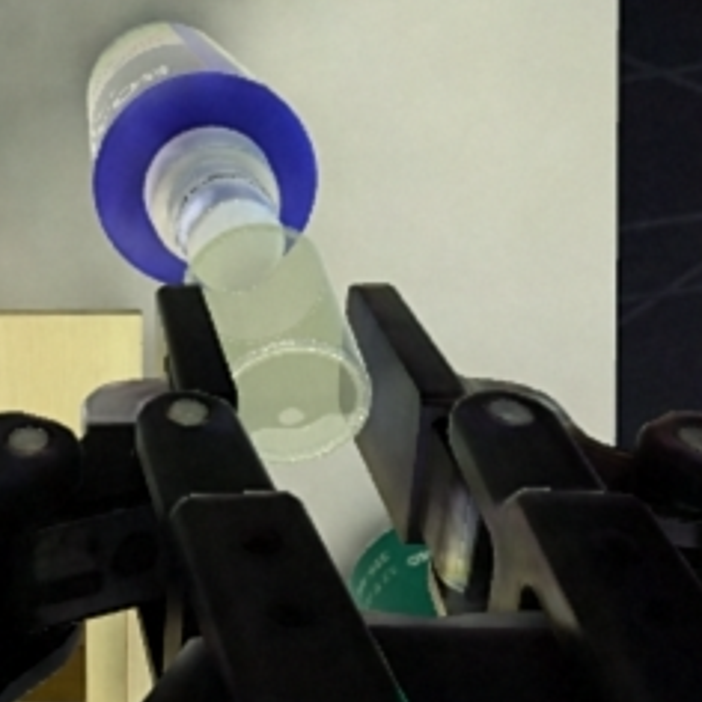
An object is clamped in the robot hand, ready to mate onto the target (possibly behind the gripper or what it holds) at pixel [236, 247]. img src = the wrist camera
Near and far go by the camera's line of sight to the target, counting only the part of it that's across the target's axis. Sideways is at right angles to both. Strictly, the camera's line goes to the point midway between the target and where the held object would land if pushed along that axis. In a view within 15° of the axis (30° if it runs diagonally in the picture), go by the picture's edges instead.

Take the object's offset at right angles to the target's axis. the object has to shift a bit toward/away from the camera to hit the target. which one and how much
toward, 2 mm
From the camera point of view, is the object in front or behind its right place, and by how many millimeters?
Behind, 2 mm
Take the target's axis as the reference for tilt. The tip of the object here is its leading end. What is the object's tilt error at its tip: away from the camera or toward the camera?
The tip is off by 12° toward the camera.
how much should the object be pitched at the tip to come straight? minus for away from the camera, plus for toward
-12°
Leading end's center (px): [255, 285]
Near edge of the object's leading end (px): [225, 230]
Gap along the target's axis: 15 mm
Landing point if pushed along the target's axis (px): [241, 257]
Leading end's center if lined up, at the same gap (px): [250, 273]
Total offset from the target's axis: 2 mm
